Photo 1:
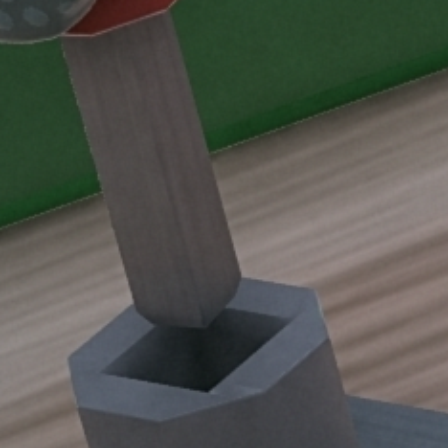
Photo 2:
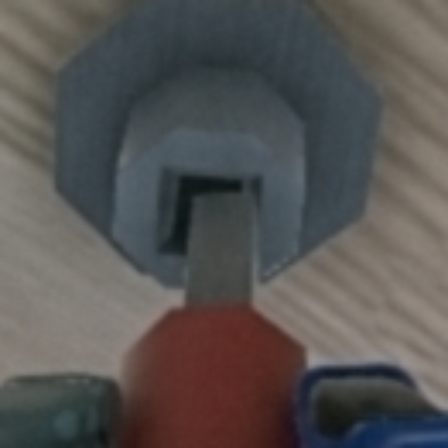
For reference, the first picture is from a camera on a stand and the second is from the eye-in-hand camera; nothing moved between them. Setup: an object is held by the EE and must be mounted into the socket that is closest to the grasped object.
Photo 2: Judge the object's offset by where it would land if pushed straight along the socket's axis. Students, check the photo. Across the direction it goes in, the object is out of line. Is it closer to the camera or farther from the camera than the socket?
Closer

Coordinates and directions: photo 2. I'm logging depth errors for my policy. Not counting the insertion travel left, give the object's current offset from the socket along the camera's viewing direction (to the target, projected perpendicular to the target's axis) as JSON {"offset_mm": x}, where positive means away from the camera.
{"offset_mm": -2}

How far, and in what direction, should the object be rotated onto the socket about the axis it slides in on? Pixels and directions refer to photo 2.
9 degrees clockwise

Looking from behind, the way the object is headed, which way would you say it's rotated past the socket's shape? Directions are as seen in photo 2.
Counterclockwise.
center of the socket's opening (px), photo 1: [196, 346]
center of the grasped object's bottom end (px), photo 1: [194, 311]
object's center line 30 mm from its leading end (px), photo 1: [115, 28]
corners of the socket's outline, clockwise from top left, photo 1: [107, 370], [186, 304], [285, 321], [207, 388]
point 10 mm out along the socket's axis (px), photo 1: [170, 253]
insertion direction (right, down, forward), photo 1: [0.24, 0.87, 0.44]
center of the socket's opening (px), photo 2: [207, 214]
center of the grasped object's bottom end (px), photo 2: [227, 213]
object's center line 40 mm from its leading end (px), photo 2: [215, 412]
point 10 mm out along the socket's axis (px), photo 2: [203, 255]
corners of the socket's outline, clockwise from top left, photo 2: [163, 169], [258, 177], [249, 258], [158, 250]
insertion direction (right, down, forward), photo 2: [-0.03, -0.68, 0.73]
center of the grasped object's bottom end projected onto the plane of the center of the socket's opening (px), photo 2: [227, 205]
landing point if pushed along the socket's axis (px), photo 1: [199, 330]

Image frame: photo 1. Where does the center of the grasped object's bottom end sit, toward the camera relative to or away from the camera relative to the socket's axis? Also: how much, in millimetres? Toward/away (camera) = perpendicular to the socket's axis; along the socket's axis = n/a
away, 3 mm

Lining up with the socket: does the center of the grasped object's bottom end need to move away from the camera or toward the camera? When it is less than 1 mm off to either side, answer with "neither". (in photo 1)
toward
